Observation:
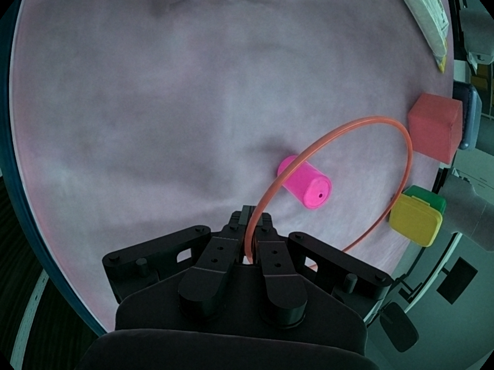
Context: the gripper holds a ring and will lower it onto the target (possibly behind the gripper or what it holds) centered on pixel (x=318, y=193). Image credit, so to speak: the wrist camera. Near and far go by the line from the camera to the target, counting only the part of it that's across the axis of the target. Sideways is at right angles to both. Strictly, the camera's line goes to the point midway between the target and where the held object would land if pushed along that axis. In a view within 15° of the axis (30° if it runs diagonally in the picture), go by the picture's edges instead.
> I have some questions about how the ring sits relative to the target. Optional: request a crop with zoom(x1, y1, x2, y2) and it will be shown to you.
zoom(210, 70, 460, 320)
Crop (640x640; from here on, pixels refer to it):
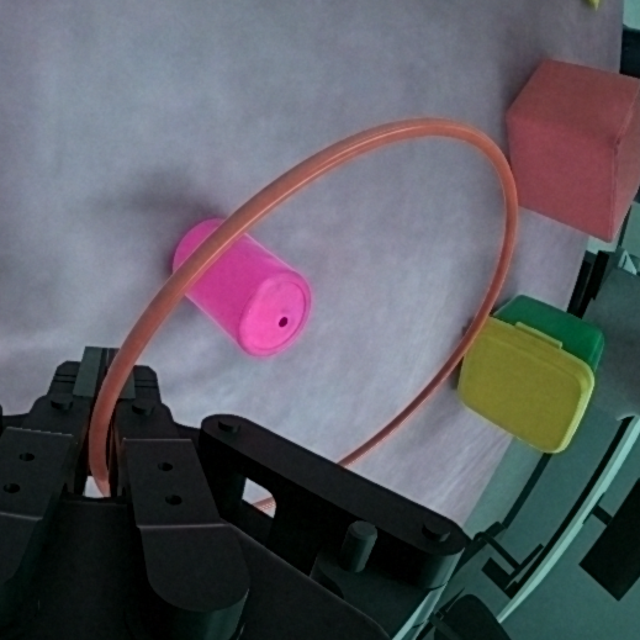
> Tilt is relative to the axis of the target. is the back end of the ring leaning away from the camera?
yes
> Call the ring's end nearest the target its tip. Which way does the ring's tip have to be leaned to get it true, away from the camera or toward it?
Away
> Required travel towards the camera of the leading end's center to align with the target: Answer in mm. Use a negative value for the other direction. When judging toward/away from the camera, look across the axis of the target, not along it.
+10.5
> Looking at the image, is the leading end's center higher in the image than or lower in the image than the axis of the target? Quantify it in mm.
0.8 mm lower
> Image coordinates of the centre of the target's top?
[277, 316]
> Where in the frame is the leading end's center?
[338, 366]
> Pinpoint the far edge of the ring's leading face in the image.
[404, 411]
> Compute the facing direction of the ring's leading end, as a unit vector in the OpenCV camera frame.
[-0.31, -0.60, 0.74]
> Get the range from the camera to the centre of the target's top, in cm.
15.5 cm
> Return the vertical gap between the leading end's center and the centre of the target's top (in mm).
20.9
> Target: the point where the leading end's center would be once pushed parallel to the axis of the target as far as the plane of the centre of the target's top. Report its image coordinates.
[293, 332]
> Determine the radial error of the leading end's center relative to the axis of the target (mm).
10.5
